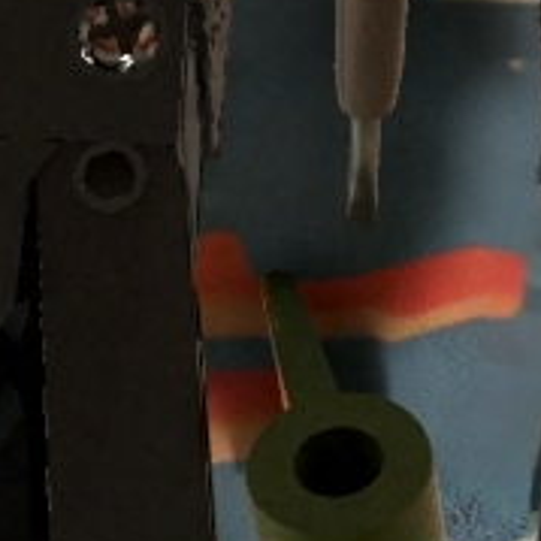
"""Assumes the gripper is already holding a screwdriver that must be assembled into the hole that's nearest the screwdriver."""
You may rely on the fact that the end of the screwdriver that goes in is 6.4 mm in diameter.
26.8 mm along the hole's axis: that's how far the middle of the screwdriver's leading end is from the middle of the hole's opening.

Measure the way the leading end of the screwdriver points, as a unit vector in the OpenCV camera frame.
[-0.01, 0.87, 0.49]

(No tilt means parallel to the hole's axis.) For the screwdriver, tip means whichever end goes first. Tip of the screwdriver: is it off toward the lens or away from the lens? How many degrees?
Away from the lens, 3°

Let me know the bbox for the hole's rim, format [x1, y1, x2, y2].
[292, 426, 383, 497]

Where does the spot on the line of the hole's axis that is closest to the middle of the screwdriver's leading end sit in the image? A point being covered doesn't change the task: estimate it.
[302, 260]

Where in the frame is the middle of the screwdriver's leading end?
[361, 220]

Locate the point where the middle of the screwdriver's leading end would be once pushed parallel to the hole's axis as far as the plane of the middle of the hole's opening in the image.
[393, 419]

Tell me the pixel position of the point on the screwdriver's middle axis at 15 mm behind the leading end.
[366, 101]

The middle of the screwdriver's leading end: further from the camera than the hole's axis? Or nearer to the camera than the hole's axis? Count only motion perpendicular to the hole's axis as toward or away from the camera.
further

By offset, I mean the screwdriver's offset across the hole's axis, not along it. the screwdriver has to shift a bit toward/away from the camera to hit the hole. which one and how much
toward, 4.3 mm

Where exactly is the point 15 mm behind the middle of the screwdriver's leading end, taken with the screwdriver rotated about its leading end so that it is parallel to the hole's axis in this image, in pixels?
[341, 99]

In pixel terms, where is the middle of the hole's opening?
[338, 461]

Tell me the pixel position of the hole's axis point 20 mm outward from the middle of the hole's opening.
[312, 313]

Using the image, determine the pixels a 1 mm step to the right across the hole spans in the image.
9.8
